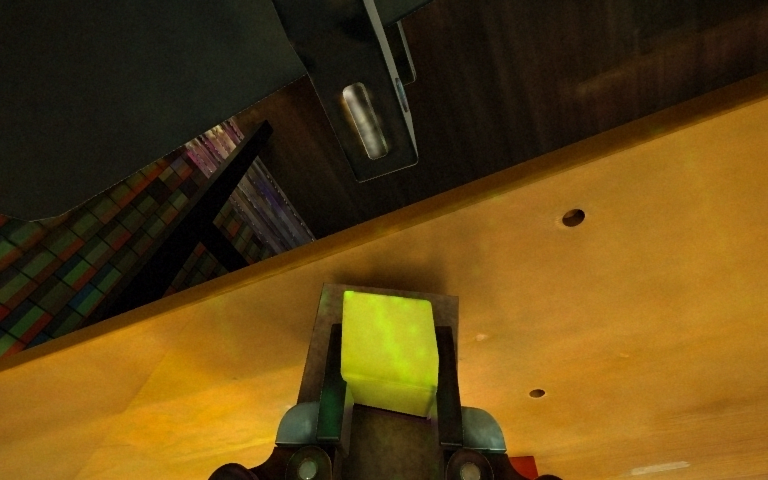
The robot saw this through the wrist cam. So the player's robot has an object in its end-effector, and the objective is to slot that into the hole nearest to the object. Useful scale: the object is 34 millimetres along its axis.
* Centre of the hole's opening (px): (389, 371)
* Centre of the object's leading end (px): (388, 371)
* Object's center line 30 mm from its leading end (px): (387, 341)
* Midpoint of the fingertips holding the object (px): (391, 334)
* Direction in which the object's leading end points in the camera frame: [0.02, 0.59, 0.81]
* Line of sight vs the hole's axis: 13 degrees
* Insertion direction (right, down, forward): [0.01, 0.53, 0.85]
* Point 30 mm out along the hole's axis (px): (390, 348)

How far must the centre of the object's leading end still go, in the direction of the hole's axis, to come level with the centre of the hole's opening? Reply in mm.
Can't tell exactly when looking along the axis: probably 0 to 5 mm. A look from the side would settle it.
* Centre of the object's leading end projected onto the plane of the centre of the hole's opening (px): (388, 372)
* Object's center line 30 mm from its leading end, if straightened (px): (388, 348)

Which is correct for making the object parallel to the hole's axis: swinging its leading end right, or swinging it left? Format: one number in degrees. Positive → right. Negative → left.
-1

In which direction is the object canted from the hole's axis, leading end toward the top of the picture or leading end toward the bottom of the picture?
Down

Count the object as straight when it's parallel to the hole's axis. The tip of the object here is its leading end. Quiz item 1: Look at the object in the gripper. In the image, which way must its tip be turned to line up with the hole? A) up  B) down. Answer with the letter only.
A
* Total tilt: 4 degrees
